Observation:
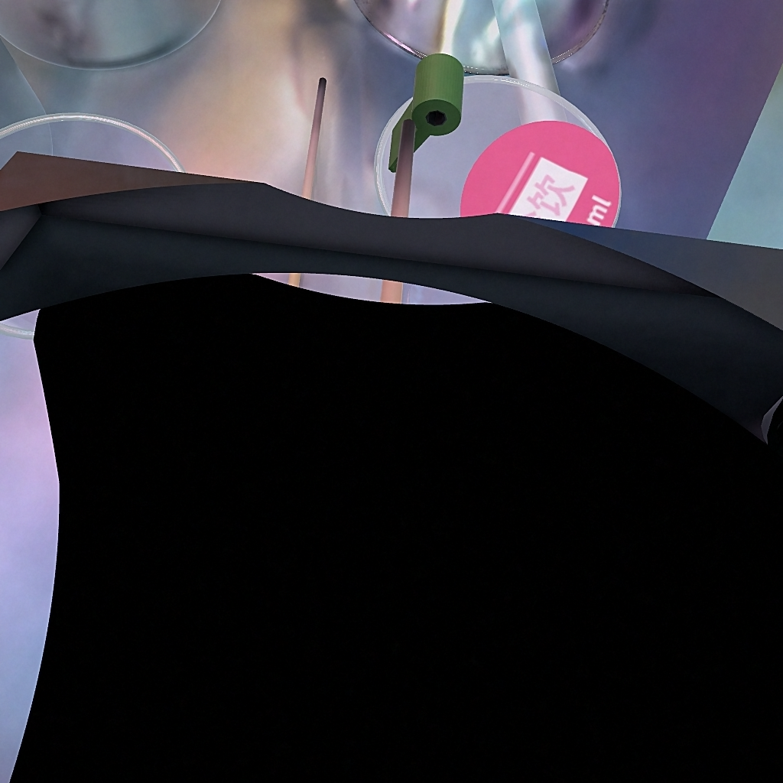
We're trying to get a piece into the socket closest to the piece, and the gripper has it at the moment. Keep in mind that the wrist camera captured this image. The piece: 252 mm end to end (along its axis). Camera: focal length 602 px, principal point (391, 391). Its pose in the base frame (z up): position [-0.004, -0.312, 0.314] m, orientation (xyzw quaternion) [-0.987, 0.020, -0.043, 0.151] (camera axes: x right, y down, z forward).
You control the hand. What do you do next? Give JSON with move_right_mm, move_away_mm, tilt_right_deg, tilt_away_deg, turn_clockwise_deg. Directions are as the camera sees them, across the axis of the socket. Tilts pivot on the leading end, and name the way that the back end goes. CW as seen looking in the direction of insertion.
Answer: {"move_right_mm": 9.2, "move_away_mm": 0.4, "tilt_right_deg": 0, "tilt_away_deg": 19, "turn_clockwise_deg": 0}
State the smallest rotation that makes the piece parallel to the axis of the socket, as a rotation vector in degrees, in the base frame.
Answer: [19, -3, 1]
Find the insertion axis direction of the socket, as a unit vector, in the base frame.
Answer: [0.14, 0.99, 0.00]
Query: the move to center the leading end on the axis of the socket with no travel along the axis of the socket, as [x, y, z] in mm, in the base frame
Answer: [9.1, -1.3, 0.2]
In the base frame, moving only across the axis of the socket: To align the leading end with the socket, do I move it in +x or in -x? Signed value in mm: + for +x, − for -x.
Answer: 9
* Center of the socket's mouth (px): (436, 118)
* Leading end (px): (408, 125)
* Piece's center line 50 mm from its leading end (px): (399, 217)
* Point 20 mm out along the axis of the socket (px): (432, 166)
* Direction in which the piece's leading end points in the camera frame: [0.07, -0.80, 0.60]
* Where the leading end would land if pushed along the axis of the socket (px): (409, 115)
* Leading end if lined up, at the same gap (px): (435, 128)
